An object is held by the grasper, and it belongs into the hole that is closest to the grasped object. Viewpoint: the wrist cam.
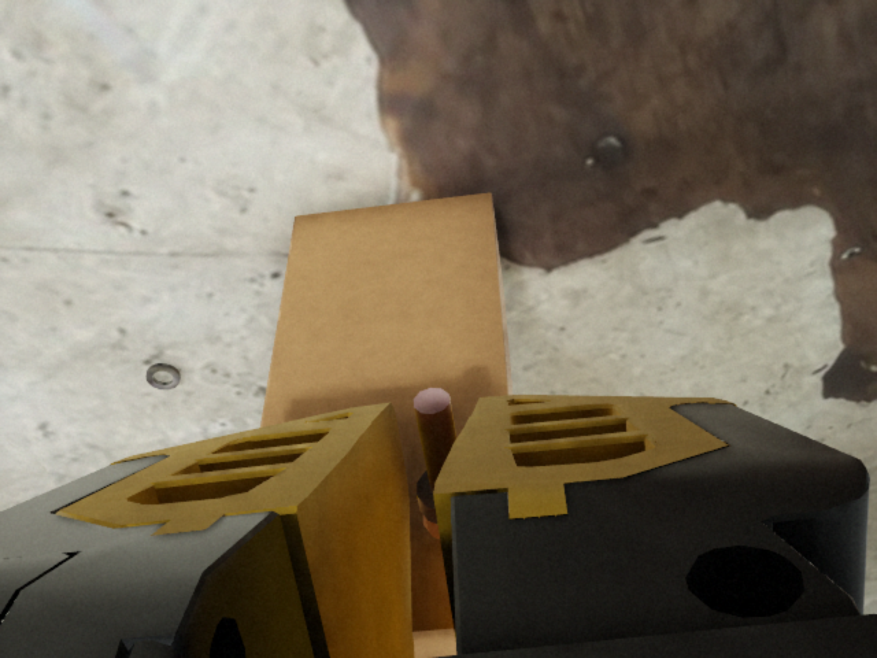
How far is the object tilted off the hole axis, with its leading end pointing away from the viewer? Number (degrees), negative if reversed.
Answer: -3
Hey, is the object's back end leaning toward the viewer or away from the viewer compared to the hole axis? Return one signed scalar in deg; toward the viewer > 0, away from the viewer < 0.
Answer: -3
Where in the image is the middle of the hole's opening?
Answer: (457, 513)
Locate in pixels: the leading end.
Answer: (450, 501)
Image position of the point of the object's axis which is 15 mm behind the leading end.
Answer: (433, 420)
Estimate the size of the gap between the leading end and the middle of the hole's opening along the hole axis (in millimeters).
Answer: 2.7 mm
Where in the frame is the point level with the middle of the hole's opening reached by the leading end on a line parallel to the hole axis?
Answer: (453, 513)
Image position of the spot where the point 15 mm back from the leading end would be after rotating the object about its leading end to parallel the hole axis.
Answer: (434, 425)
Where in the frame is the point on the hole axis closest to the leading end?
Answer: (454, 501)
